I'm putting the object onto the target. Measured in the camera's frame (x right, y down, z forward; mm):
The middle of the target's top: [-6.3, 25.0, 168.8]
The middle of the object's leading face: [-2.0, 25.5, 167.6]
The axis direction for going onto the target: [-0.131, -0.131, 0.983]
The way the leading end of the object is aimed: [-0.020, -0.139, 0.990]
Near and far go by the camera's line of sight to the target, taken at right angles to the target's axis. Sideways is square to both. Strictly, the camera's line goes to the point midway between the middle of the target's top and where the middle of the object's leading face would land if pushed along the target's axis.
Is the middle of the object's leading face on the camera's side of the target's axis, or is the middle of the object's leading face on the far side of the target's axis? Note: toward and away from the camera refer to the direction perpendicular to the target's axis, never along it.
far side
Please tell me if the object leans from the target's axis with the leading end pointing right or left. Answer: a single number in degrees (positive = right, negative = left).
6
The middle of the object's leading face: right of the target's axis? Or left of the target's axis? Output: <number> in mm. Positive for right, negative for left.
4
